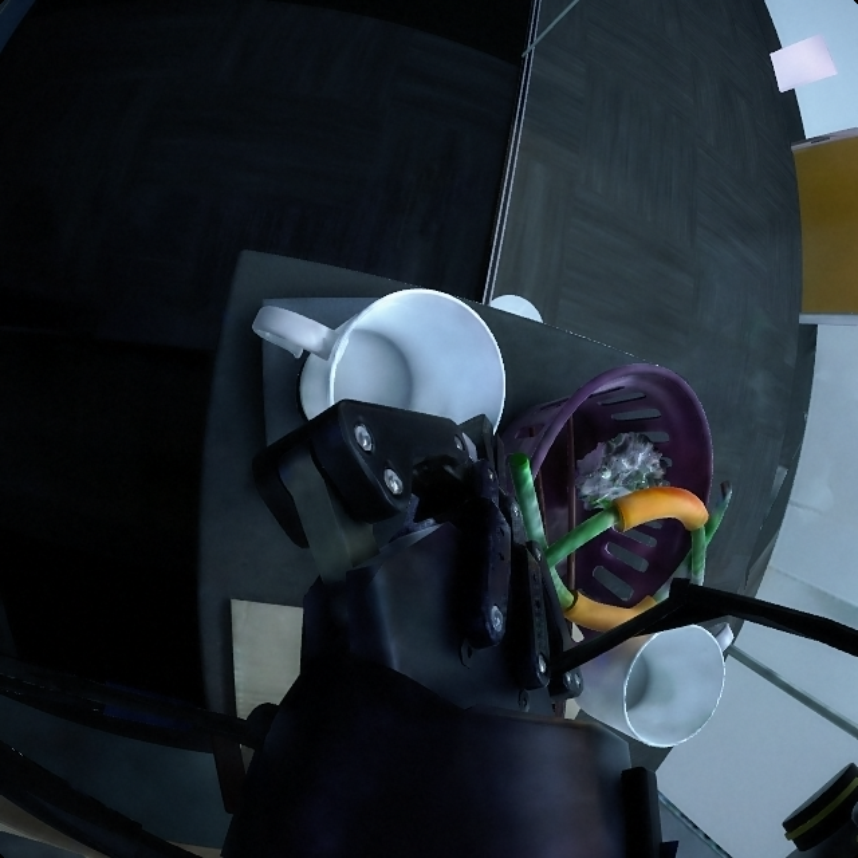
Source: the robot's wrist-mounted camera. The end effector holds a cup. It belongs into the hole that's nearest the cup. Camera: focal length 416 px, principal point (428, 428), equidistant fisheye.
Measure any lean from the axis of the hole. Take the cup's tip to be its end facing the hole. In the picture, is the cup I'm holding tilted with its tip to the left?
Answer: Yes
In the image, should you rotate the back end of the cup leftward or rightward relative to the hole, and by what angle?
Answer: Leftward, 12°
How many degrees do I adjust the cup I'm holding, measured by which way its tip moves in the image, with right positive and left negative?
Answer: 12°
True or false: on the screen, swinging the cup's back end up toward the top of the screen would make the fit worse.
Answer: True
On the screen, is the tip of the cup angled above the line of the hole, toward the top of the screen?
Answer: No
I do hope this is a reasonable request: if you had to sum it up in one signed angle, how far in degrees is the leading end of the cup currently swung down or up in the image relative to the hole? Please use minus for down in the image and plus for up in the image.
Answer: -3°
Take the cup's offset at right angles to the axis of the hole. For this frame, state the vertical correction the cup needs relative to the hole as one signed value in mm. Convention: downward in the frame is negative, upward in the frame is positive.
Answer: -3.4 mm
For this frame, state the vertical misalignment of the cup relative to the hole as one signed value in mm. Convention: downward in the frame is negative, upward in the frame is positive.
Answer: +3.4 mm
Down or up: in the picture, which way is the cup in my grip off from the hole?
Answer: up
